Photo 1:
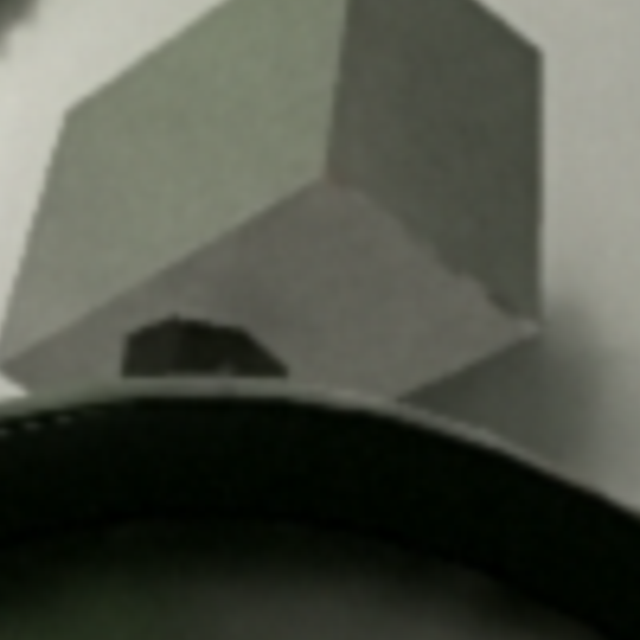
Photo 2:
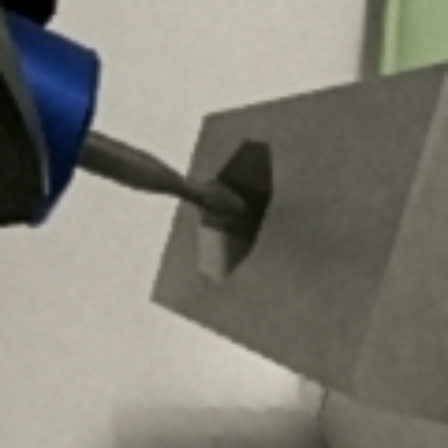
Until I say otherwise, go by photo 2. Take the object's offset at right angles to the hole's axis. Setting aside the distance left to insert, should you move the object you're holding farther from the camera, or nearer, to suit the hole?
Farther
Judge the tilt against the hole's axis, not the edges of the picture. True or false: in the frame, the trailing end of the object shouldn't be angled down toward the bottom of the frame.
False
